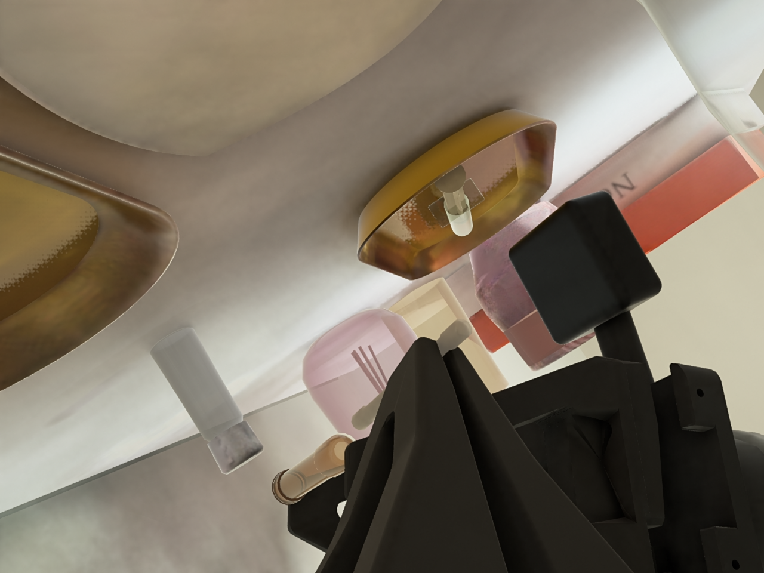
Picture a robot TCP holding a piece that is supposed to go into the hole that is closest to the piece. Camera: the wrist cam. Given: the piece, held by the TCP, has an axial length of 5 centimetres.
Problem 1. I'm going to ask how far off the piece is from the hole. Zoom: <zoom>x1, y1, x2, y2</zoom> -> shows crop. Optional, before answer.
<zoom>290, 370, 420, 500</zoom>
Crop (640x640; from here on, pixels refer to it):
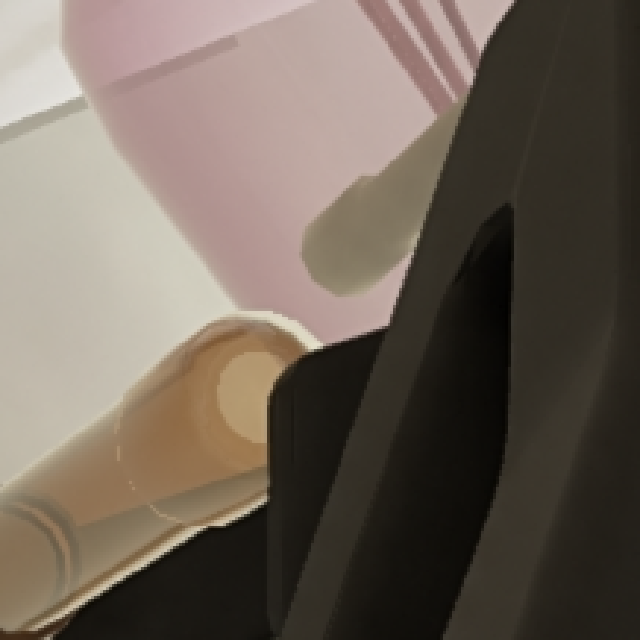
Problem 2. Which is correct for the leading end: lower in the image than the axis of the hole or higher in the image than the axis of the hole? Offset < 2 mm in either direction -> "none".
none
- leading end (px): (341, 254)
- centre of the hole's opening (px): (260, 398)
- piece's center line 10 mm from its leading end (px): (424, 179)
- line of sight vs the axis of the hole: 26.2°
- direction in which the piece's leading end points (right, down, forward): [-0.38, 0.46, 0.80]
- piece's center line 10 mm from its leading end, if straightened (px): (423, 180)
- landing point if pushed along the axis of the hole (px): (168, 411)
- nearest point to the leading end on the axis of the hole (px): (441, 241)
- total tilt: 0.3°
